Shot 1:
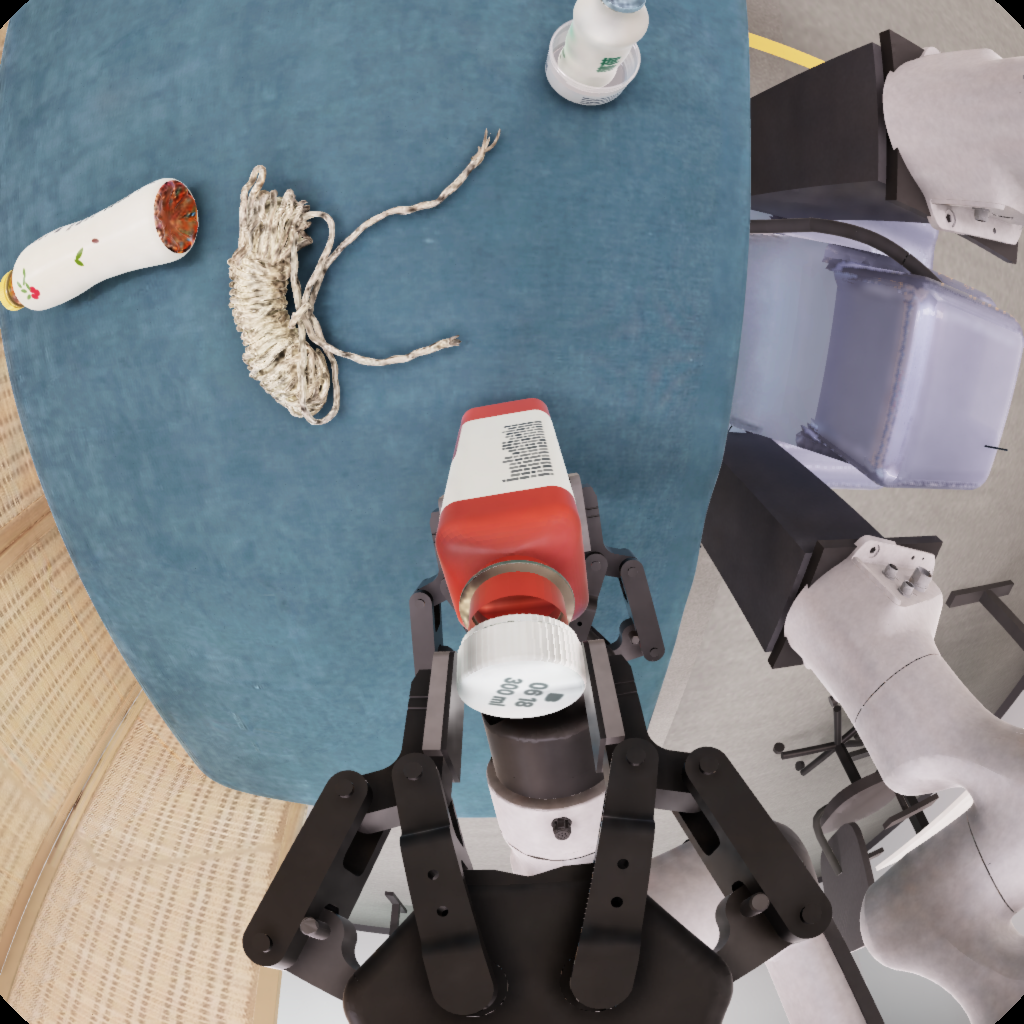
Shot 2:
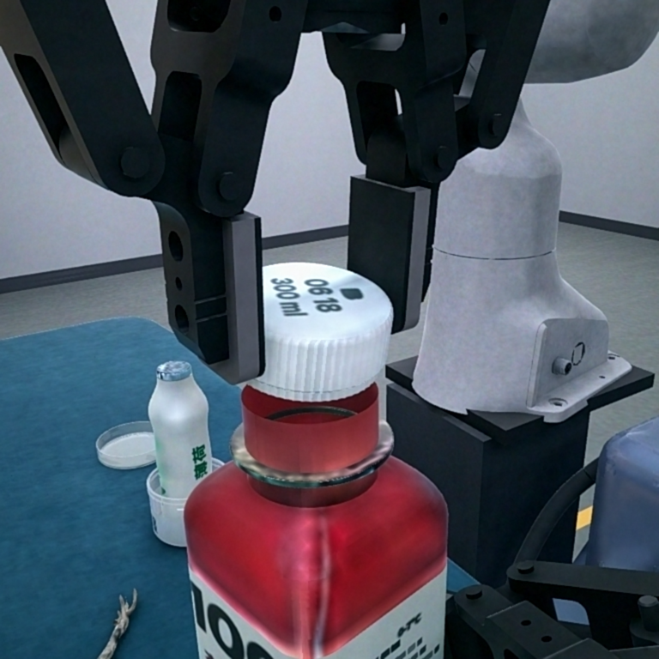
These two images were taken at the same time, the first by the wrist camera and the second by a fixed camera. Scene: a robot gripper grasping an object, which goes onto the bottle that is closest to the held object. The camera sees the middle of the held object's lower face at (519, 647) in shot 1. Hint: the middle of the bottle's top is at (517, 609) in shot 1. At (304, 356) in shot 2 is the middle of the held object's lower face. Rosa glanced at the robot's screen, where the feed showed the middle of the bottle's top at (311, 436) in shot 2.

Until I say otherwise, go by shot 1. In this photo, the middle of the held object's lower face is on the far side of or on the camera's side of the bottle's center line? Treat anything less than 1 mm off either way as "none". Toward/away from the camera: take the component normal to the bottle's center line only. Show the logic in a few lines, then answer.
Shot 1: leading end at (519, 647), bottle at (517, 609)
Shot 2: leading end at (304, 356), bottle at (311, 436)
Let g be the gap along the axis, d the offset away from shot 1's camera, and s the offset to the right in shot 1
s ≈ 0.2 mm
In shot 1 it looks 12.7 mm out along the axis: 0.66 g + 0.75 d = 12.7
In shot 2 it looks 19.9 mm out along the axis: 0.87 g - 0.41 d + 0.26 s = 19.9
Solving: g = 21.8 mm, d = -2.2 mm
Answer: Camera's side
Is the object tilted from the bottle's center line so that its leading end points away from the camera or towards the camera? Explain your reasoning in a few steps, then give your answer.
Leading end at (519, 647)
10 mm back along its center line: (521, 673)
If it were straight, that would be at (520, 670)
The difference has a component of 4.3 px away from the camera
At about 2.06 px/mm, that's 4.3 / 2.06 = 2.1 mm
Its rear end leans asin(2.1 / 10) = 12° that way, so its leading end points towards the camera
Answer: Towards
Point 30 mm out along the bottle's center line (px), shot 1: (520, 670)
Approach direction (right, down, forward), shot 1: [-0.02, -0.49, 0.87]
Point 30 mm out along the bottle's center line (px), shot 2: (307, 328)
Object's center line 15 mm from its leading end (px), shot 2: (309, 304)
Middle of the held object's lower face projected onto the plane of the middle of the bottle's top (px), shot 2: (307, 432)
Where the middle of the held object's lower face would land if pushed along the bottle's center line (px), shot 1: (517, 605)
